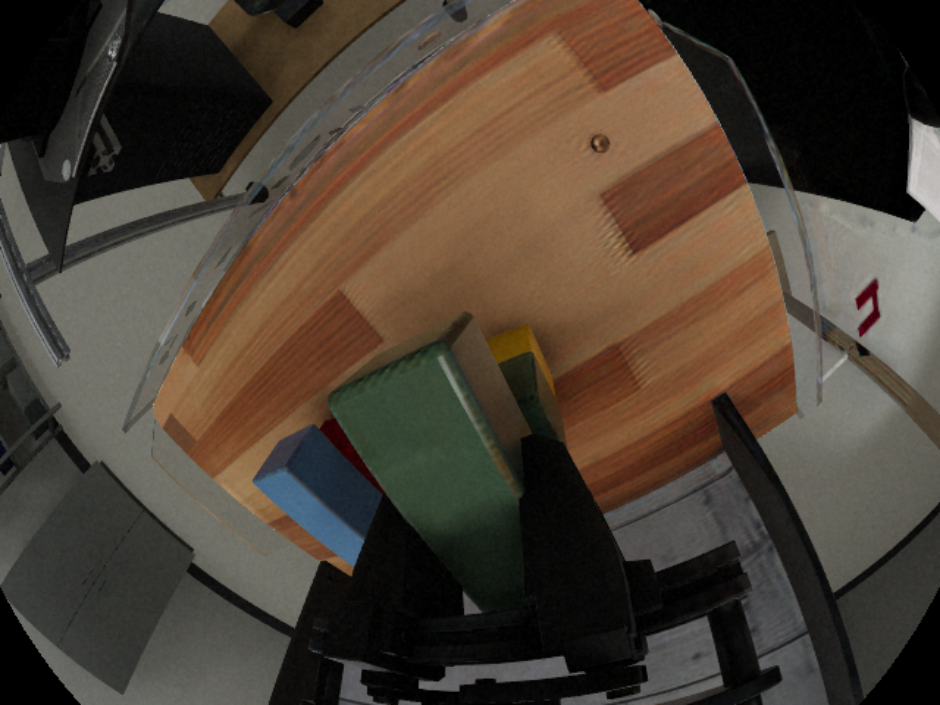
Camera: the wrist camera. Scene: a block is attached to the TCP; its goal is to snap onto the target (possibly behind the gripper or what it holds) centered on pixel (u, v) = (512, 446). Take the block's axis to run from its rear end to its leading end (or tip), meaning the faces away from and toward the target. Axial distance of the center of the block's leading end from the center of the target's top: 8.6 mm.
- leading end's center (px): (493, 465)
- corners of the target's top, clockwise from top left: (446, 431), (535, 393), (574, 459), (493, 488)
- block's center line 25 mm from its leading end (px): (481, 524)
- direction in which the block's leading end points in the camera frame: [0.17, -0.30, 0.94]
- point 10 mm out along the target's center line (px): (512, 470)
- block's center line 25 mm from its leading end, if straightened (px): (489, 537)
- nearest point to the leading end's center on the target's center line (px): (512, 466)
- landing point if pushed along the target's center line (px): (494, 445)
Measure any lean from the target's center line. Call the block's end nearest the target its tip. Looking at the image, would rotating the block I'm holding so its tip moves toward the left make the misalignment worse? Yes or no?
No
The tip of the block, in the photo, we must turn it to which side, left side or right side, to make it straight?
left
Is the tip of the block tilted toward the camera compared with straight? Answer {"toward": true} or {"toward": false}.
{"toward": false}
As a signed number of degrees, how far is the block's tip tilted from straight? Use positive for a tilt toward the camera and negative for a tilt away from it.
-10.7°
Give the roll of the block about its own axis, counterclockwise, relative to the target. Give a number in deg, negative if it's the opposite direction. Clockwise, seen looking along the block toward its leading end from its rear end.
-2.8
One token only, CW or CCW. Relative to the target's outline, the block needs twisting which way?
CCW
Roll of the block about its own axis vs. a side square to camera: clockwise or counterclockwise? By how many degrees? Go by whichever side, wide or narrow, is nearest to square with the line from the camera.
counterclockwise, 34.7 degrees
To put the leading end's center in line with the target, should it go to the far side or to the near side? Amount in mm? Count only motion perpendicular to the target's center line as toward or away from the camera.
0 mm
